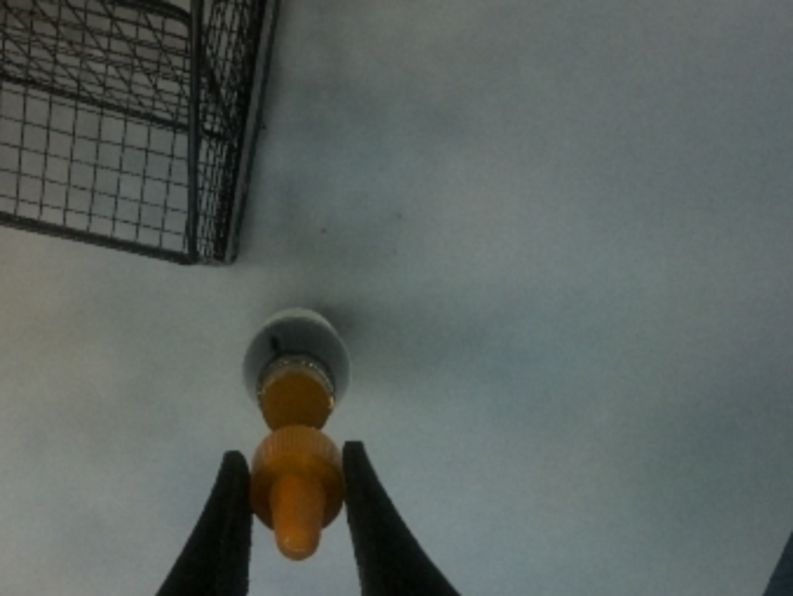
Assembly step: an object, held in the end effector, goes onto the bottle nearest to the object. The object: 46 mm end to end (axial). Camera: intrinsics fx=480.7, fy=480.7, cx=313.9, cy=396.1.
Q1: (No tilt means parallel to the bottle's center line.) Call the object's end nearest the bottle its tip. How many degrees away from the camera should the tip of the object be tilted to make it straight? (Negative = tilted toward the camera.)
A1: 5°

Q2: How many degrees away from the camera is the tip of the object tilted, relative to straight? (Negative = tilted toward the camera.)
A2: -5°

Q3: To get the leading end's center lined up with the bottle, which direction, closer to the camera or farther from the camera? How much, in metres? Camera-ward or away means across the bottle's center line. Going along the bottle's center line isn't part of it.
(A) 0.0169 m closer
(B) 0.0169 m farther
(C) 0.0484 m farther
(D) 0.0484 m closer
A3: A

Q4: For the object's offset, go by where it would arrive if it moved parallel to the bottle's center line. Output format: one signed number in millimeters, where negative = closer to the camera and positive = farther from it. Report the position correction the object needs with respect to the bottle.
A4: -16.9

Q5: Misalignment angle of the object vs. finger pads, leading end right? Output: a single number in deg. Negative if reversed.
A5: 0

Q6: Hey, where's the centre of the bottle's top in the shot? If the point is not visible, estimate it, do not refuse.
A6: [295, 407]

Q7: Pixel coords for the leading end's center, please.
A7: [297, 467]

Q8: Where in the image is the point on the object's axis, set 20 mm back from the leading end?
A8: [297, 496]

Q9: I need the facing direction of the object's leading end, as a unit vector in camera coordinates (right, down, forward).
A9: [-0.04, -0.32, 0.95]

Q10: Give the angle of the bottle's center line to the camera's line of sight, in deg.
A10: 15

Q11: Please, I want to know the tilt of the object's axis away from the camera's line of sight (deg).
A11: 27

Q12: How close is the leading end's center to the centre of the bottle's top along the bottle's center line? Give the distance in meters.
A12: Unclear from nearly end-on: about 0.0100 to 0.0290 m. A side view would help.

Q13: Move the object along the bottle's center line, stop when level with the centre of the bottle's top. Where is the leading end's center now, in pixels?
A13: [297, 451]

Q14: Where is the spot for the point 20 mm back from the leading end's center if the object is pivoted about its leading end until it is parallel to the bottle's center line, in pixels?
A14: [297, 491]
